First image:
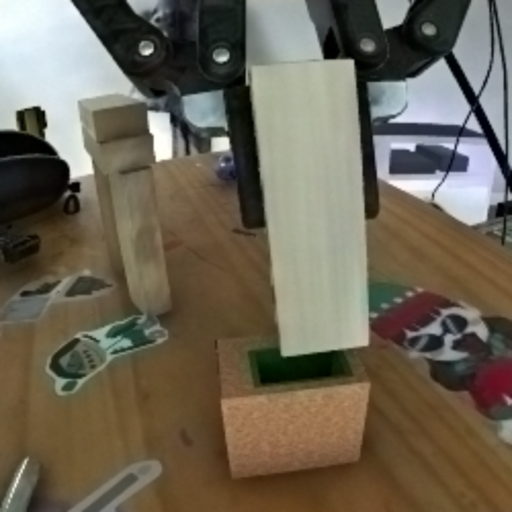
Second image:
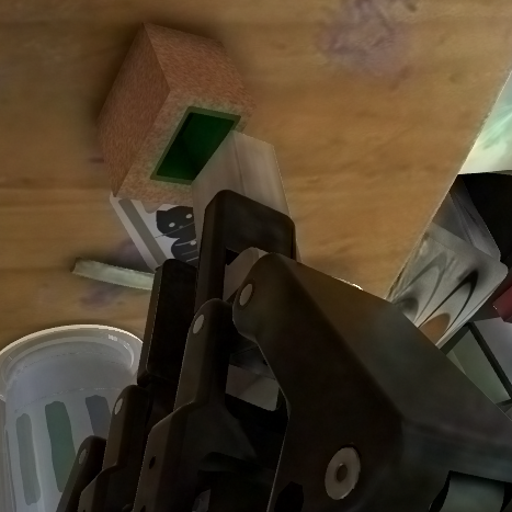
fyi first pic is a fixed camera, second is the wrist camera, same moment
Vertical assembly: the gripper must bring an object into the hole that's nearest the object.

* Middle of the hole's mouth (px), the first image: (299,363)
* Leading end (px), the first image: (321,340)
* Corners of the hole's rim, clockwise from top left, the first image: (254,352), (333,343), (346,374), (260,384)
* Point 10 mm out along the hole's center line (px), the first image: (299,336)
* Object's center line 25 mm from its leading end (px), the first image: (315,256)
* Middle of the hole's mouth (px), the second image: (194,148)
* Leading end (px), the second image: (230,165)
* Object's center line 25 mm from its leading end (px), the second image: (242,228)
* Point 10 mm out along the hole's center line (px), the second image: (203,170)
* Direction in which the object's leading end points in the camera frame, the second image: [-0.08, -0.60, 0.79]
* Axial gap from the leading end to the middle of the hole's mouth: 12.1 mm
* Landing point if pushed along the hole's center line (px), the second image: (218,138)
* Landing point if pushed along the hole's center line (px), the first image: (320,373)
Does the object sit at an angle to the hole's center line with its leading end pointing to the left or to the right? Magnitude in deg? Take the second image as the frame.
Right, 10 degrees
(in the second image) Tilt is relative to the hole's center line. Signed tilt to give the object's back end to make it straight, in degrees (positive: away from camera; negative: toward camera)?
+5°
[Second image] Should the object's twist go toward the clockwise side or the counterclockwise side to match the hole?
counterclockwise
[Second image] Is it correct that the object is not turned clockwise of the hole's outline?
No
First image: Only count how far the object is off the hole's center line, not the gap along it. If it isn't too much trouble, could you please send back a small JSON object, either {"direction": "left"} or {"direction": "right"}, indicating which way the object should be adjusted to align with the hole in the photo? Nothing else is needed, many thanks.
{"direction": "left"}
